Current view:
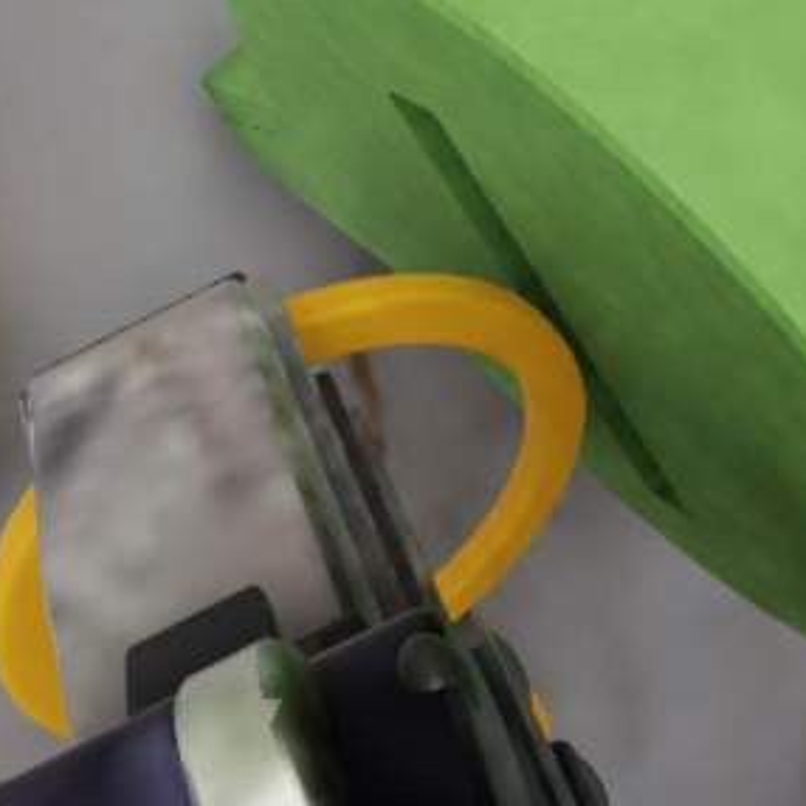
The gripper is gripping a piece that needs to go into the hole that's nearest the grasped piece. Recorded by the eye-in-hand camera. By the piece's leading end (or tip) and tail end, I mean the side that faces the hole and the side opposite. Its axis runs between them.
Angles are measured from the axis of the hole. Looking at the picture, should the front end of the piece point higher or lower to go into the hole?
higher
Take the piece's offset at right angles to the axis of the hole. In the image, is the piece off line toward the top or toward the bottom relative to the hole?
Toward the bottom
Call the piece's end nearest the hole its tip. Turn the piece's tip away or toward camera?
away
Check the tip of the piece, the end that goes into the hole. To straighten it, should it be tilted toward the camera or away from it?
Away from it
